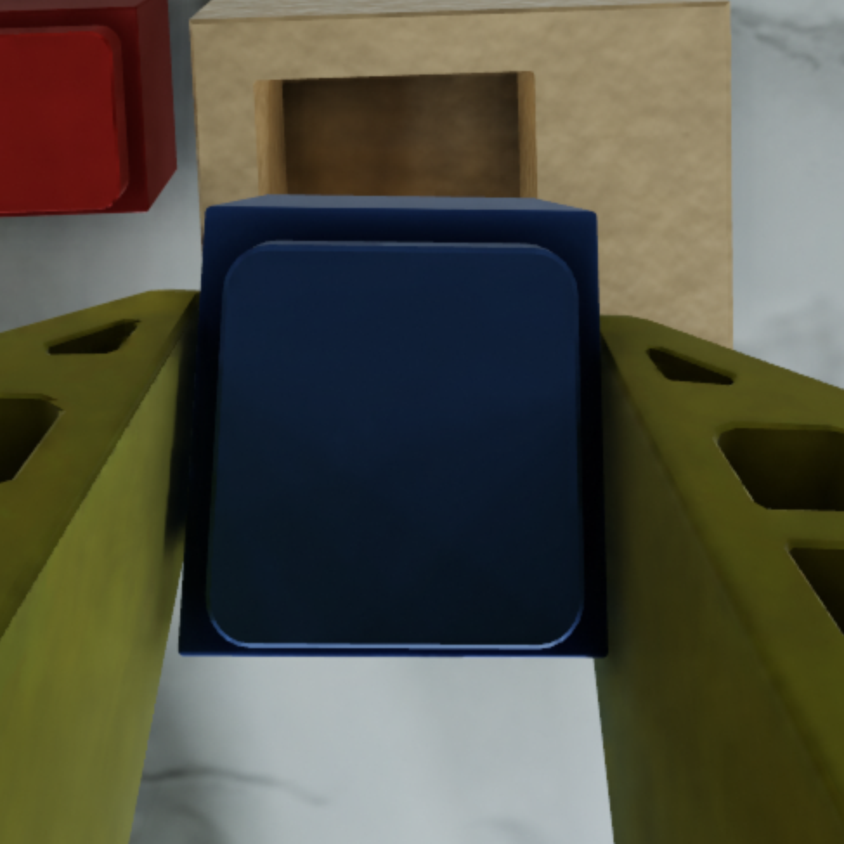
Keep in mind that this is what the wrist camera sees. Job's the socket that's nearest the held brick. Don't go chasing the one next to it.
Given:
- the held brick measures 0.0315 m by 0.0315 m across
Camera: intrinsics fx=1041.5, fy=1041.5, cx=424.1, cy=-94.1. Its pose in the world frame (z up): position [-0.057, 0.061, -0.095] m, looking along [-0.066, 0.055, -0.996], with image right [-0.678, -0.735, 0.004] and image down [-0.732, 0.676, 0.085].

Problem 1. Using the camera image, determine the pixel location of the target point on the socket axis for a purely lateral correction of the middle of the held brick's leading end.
(395,283)

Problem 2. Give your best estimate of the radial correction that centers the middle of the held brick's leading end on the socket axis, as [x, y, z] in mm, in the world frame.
[5.3, -4.4, 0.0]

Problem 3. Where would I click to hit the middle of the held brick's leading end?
(398,342)

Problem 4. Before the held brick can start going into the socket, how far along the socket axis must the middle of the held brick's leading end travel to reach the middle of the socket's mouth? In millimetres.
20.9 mm

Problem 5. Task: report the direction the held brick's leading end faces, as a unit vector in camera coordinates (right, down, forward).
[-0.02, 0.24, 0.97]

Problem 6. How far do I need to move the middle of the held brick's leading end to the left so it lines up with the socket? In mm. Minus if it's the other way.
0.7

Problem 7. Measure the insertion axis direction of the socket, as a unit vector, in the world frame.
[0.00, 0.00, -1.00]

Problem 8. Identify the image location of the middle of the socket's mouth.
(398,212)

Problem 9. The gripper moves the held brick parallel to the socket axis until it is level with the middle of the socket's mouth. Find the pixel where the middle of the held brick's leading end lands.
(401,262)

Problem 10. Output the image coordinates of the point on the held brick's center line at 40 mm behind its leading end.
(398,428)

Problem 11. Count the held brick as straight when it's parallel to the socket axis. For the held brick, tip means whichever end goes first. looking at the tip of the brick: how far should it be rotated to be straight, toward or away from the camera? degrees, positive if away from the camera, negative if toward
-19.0°

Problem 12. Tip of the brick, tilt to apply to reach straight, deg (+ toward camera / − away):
19.0°

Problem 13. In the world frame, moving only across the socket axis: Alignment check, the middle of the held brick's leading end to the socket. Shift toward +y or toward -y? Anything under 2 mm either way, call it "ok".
-y

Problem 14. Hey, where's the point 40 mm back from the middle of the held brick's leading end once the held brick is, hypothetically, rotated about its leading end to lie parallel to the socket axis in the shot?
(387,614)

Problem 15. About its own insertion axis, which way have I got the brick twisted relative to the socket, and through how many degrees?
Clockwise, through 3.0 degrees.

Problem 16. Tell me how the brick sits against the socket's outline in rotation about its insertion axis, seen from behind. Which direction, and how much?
Clockwise, 3.0 degrees

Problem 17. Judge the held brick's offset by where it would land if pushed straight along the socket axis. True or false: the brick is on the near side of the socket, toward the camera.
False

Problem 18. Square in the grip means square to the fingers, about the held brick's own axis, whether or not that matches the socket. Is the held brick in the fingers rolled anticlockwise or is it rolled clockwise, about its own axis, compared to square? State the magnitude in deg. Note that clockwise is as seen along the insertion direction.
Anticlockwise, 1.2 deg

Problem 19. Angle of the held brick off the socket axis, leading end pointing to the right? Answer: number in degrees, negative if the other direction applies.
-0.2

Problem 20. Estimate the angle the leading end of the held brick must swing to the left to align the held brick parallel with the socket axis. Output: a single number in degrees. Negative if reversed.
-0.2

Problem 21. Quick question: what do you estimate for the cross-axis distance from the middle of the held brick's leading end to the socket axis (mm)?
6.8 mm

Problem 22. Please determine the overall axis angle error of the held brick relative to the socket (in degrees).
19.0 deg
